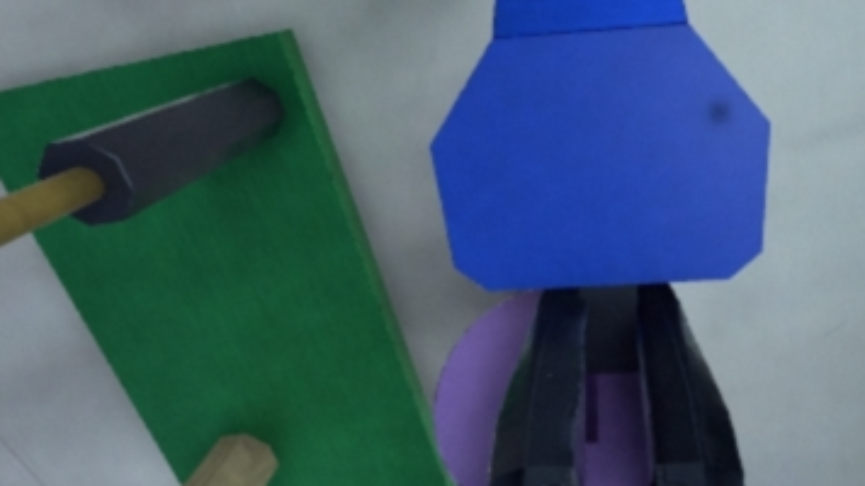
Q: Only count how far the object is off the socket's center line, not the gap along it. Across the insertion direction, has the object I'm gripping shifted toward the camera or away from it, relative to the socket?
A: It has shifted away from the camera.
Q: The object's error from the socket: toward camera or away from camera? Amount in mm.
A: Away from camera, 7 mm.
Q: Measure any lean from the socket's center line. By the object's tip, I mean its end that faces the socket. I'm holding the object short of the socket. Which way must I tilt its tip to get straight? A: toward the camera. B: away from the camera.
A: B
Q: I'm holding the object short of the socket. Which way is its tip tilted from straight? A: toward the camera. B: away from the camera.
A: A
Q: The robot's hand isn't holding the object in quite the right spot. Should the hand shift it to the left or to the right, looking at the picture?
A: It should shift it to the left.
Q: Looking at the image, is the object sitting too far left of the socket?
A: No
